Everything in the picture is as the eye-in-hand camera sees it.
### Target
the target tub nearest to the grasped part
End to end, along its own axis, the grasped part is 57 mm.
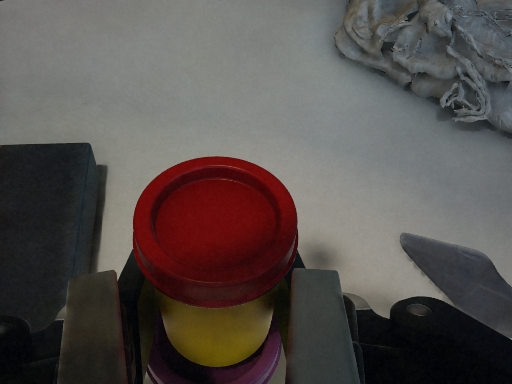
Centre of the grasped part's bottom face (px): (217, 316)
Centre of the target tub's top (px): (211, 327)
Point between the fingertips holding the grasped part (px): (217, 275)
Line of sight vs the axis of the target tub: 26.6°
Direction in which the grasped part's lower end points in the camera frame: [-0.05, 0.65, 0.76]
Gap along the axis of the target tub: 1.5 mm
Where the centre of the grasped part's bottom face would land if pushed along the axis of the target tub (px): (218, 318)
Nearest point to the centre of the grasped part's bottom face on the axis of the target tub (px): (211, 325)
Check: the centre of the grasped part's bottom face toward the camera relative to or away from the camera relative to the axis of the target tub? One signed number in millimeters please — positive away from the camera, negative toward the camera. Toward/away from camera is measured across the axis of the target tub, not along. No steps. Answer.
+3.2
